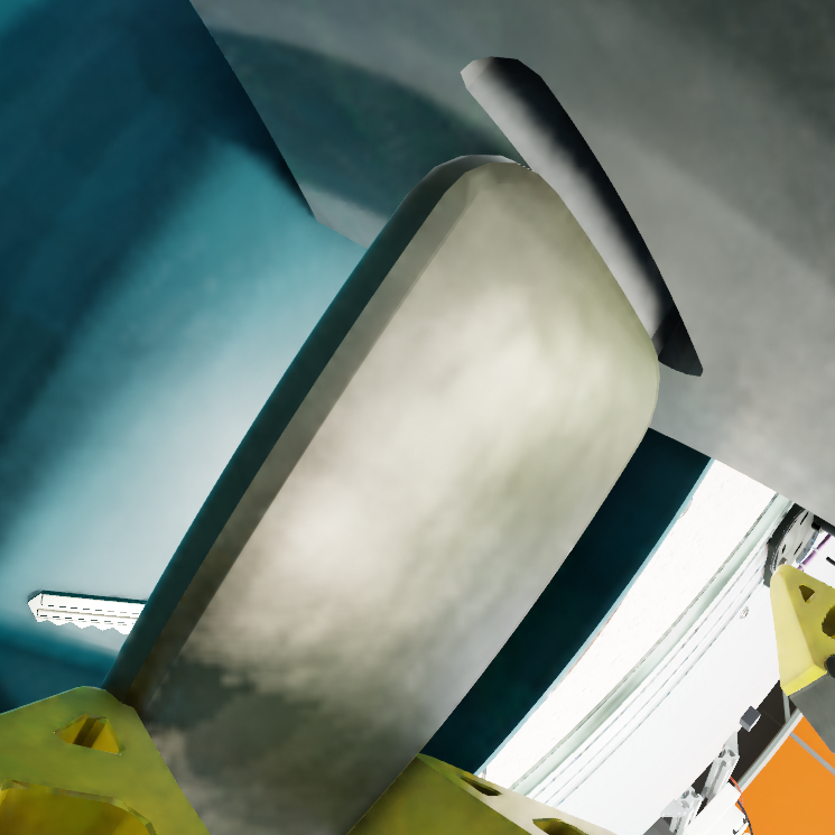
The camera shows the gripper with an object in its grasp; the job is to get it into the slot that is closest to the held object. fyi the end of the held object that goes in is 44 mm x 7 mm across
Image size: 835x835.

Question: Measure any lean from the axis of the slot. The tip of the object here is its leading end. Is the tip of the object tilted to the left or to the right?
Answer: The tip is tilted to the left.
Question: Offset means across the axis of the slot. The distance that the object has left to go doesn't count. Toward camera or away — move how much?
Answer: 5 mm toward the camera.
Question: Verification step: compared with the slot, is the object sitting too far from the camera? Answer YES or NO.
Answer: YES
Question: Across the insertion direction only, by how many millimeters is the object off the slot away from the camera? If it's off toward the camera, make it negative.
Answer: +5 mm
